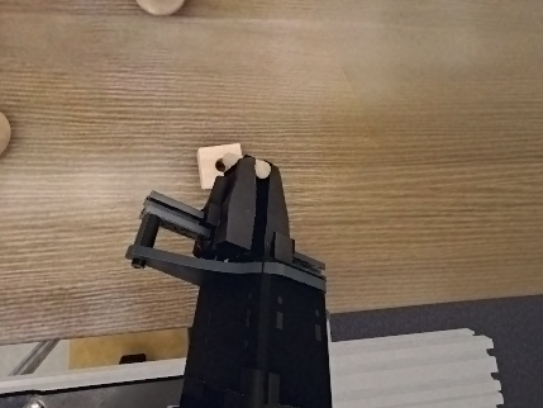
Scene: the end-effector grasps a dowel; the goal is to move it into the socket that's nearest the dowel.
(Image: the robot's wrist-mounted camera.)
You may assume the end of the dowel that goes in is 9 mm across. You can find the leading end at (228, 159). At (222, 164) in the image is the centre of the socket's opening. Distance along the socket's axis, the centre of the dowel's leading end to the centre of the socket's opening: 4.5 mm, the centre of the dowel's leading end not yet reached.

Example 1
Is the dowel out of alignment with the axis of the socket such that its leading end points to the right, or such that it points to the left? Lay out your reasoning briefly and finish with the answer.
Leading end at (228, 159)
30 mm back along its center line: (247, 164)
If it were straight, that would be at (238, 150)
The difference has a component of 8.6 px to the right
At about 1.69 px/mm, that's 8.6 / 1.69 = 5.1 mm
Its rear end leans asin(5.1 / 30) = 10° that way, so its leading end points to the left
So: left
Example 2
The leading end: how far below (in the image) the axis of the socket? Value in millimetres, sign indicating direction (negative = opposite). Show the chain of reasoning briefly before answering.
Leading end at (228, 159), socket at (222, 164)
Gap along the axis ≈ 4.5 mm
Pushed straight in, it lands at (227, 160)
Its miss has a component of 5.0 px toward the top of the picture
Scale that way ≈ 1.42 px/mm
Offset = 5.0 / 1.42 = 3.5 mm
So: -3.5
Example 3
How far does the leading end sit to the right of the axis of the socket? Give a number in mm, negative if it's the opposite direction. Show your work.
Leading end at (228, 159), socket at (222, 164)
Gap along the axis ≈ 4.5 mm
Pushed straight in, it lands at (227, 160)
Its miss has a component of 5.0 px to the right
Scale that way ≈ 1.41 px/mm
Offset = 5.0 / 1.41 = 3.5 mm
So: +3.5
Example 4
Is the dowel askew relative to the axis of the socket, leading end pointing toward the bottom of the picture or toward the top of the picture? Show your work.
Leading end at (228, 159)
30 mm back along its center line: (247, 164)
If it were straight, that would be at (238, 150)
The difference has a component of 13.0 px toward the bottom of the picture
At about 1.71 px/mm, that's 13.0 / 1.71 = 7.6 mm
Its rear end leans asin(7.6 / 30) = 15° that way, so its leading end points toward the top of the picture
So: up
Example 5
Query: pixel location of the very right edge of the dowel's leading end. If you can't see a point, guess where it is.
(234, 159)
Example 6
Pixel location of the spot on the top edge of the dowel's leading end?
(229, 152)
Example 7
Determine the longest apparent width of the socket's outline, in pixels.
14 px
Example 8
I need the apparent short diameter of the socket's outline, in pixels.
14 px
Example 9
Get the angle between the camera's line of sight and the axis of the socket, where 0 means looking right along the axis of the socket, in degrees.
13°
